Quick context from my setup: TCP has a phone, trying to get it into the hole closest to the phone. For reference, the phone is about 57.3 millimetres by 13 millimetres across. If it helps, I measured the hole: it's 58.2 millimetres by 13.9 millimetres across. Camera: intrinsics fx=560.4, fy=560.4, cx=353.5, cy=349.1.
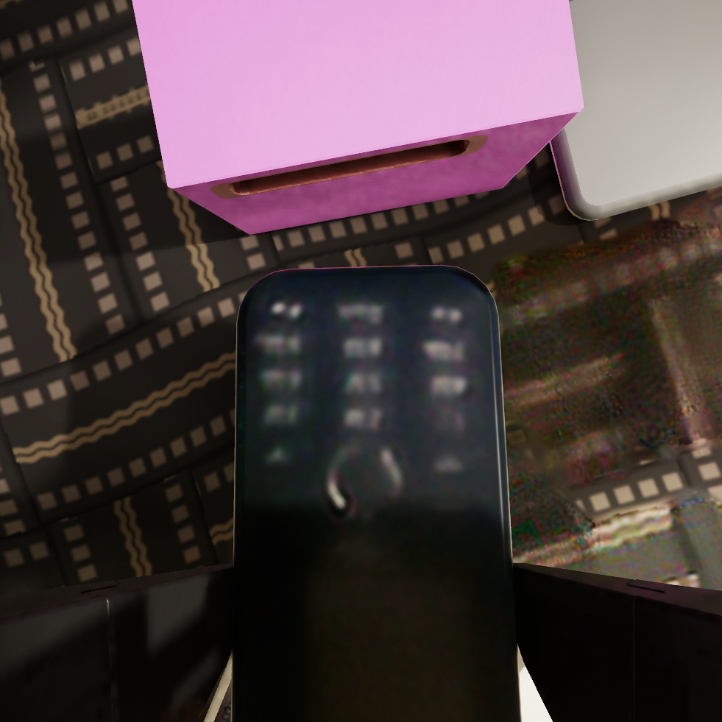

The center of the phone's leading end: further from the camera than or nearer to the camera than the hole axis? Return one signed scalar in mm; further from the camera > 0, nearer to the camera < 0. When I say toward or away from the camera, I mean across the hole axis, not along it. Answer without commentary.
-9.6
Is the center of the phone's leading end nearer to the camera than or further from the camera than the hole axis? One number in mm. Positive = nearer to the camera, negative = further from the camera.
9.6
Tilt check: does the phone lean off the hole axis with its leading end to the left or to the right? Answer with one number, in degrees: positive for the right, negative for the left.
8
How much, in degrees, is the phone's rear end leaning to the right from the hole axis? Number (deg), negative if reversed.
-8
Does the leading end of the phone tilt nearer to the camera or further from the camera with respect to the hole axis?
further
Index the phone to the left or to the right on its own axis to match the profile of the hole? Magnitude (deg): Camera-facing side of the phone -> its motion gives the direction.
2° left
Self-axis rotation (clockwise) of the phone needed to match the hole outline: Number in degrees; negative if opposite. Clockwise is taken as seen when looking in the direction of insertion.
-2
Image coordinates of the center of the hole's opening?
[348, 168]
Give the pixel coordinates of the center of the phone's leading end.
[365, 271]
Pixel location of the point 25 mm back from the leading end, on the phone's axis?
[368, 380]
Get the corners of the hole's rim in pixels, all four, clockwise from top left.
[223, 184], [472, 137], [463, 154], [238, 196]
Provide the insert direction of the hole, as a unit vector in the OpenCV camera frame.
[-0.17, -0.98, -0.06]
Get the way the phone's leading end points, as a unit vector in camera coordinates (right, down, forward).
[-0.02, -0.99, 0.15]
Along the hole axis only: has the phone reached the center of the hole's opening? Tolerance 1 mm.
no
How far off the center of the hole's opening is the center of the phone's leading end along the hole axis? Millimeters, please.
25.7 mm
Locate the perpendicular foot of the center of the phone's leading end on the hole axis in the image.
[366, 274]
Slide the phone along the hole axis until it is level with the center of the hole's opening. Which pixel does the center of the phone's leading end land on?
[346, 158]
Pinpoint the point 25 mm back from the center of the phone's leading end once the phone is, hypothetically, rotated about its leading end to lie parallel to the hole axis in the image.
[384, 378]
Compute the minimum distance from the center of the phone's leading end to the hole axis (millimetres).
9.6
